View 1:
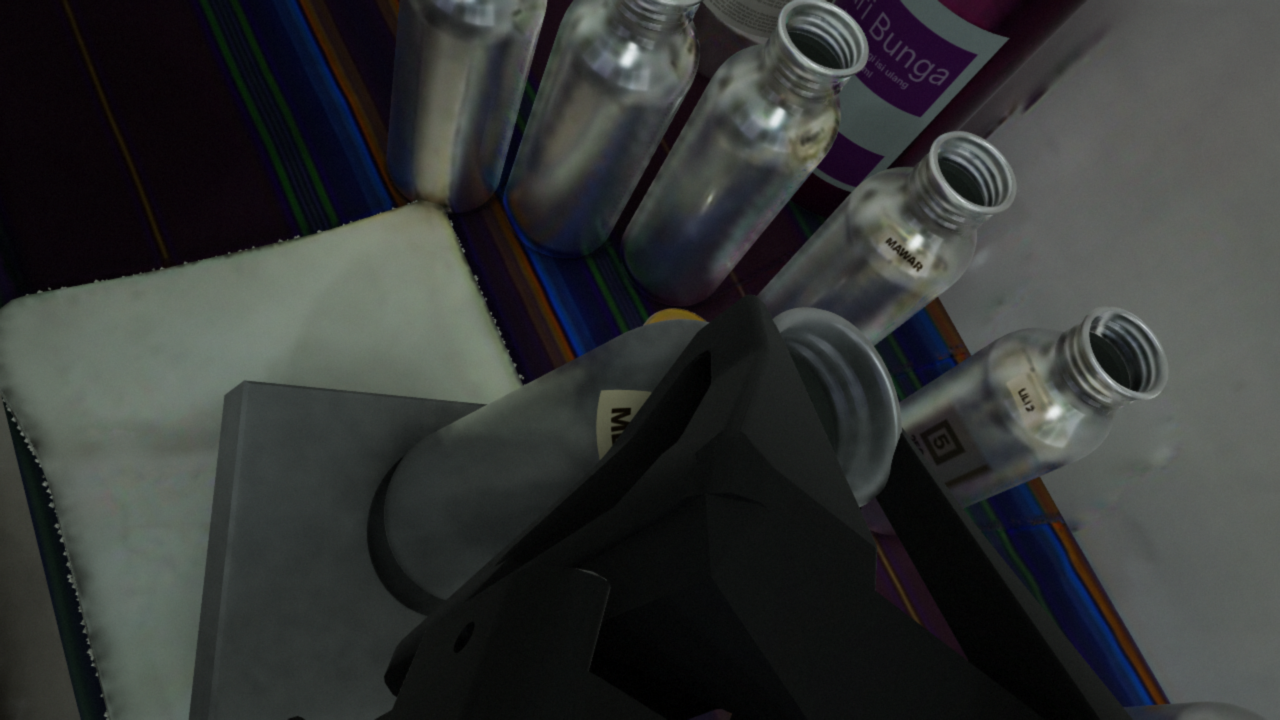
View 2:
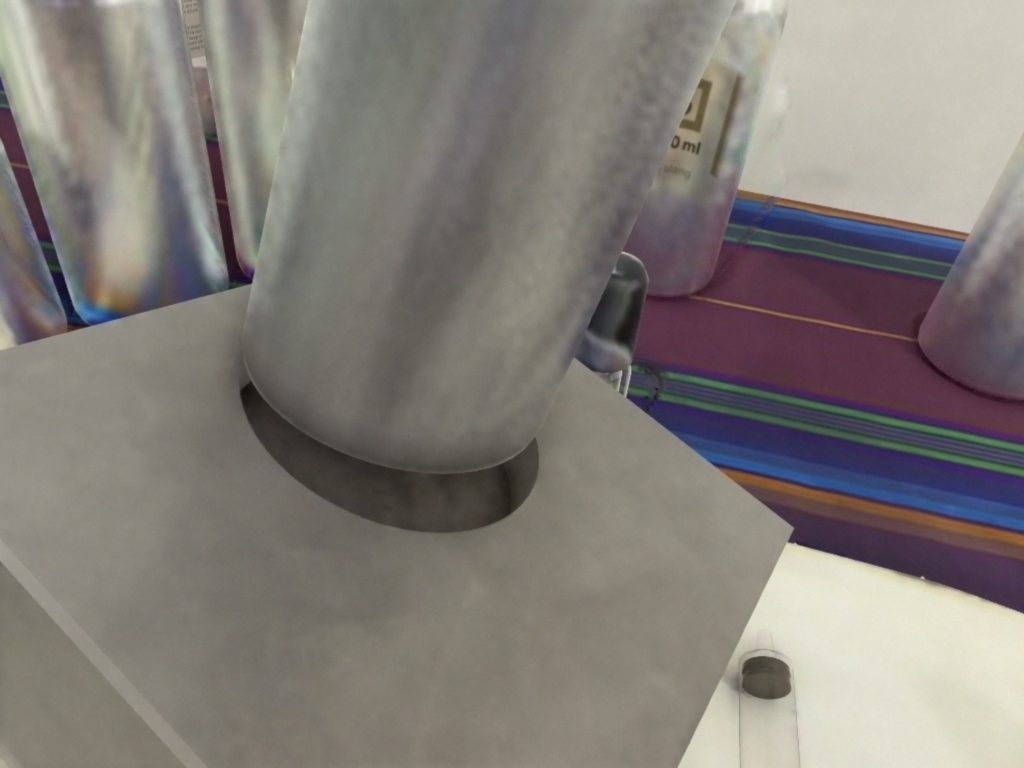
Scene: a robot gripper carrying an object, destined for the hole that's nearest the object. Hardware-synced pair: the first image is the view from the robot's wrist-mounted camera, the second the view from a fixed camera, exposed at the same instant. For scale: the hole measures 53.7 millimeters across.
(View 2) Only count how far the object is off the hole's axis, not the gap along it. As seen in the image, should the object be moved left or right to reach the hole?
Right

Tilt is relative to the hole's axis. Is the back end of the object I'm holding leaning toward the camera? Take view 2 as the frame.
No.

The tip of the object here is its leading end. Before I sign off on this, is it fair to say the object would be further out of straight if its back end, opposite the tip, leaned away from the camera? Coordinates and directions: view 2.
Yes

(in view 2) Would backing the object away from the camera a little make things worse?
Yes

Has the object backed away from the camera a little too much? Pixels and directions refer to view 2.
Yes

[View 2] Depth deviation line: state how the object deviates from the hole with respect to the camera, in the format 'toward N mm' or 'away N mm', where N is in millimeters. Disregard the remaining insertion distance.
away 3.7 mm

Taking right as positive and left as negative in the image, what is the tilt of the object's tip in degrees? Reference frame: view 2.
6°

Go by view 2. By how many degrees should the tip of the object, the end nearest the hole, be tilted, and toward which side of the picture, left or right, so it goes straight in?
6° to the left
